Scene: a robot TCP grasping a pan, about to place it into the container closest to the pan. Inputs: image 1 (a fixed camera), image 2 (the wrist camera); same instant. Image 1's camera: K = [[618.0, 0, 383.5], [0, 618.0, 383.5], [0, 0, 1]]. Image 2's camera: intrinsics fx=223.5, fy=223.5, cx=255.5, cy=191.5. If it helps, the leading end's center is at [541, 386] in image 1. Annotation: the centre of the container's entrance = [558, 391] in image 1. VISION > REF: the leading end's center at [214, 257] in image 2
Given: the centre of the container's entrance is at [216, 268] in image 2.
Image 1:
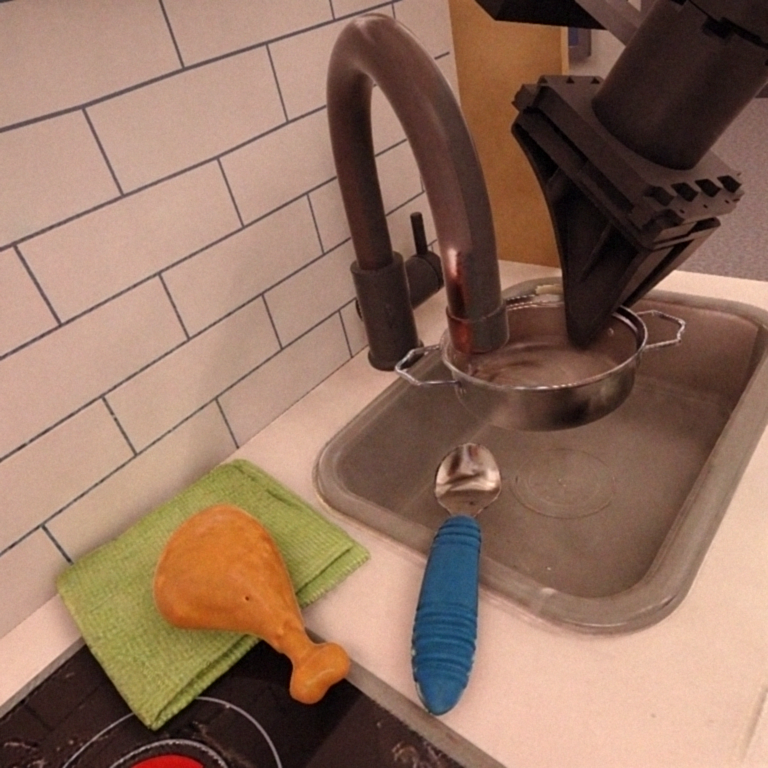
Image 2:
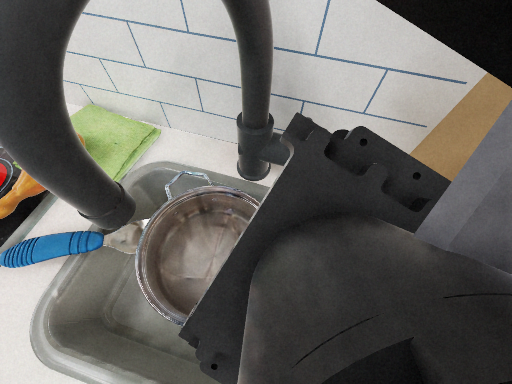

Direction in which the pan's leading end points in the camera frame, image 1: [0.18, 0.85, 0.50]

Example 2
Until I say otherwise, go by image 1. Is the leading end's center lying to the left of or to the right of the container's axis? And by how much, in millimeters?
8.3 mm left

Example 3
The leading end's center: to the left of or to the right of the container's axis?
Left
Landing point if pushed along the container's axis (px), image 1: [542, 392]

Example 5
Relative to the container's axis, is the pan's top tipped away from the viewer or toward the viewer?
Away

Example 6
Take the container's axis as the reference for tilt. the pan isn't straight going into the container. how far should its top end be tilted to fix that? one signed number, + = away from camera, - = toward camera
-5°
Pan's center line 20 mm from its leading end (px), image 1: [539, 353]
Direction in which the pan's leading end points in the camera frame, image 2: [-0.11, 0.52, 0.85]
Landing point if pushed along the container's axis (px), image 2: [215, 258]
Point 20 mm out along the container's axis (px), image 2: [213, 262]
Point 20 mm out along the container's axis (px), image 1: [557, 360]
